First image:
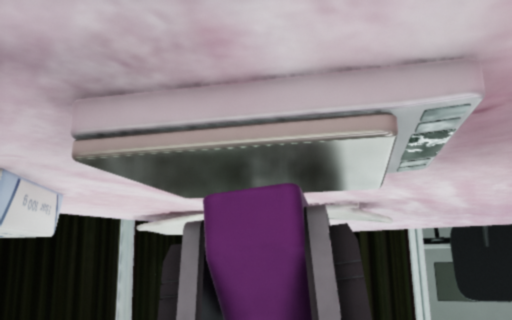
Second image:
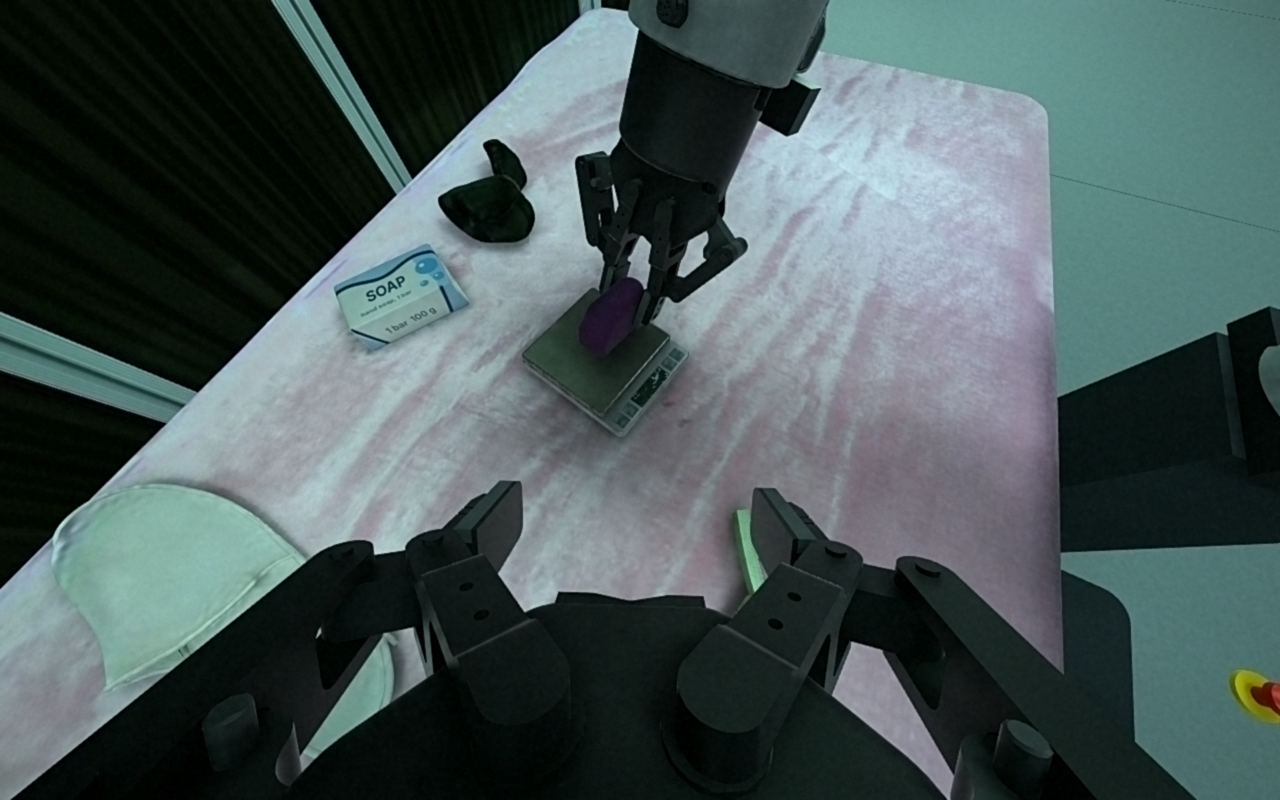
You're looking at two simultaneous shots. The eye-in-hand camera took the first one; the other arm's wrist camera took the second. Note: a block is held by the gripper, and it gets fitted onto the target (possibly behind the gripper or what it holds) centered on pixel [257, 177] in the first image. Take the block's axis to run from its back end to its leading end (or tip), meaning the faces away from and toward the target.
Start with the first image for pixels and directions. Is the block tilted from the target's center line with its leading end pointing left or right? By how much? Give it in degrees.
4 degrees left
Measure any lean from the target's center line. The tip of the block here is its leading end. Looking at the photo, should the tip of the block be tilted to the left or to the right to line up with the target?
To the right.
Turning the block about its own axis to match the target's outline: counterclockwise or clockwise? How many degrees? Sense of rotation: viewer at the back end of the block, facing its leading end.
1 degree counterclockwise
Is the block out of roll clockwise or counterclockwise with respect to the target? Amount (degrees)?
1 degree clockwise
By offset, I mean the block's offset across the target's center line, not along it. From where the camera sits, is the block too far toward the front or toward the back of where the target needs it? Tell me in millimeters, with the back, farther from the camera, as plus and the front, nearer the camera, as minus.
-16.7 mm
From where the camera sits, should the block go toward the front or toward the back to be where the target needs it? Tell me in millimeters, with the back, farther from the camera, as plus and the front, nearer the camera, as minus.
+16.7 mm
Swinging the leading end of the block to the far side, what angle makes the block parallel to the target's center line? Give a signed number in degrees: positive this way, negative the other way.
-7
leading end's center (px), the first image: (269, 212)
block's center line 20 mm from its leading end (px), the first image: (275, 273)
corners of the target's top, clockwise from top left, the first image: (62, 158), (402, 133), (382, 189), (185, 199)
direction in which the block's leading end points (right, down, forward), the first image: [-0.09, -0.94, 0.33]
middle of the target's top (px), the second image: (597, 344)
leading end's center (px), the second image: (613, 327)
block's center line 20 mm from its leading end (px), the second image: (615, 312)
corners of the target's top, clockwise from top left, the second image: (519, 354), (592, 284), (673, 335), (602, 416)
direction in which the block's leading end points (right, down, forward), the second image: [-0.14, 0.44, 0.89]
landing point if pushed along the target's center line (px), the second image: (614, 337)
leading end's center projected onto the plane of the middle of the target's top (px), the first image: (267, 168)
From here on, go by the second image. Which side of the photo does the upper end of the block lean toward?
The right.
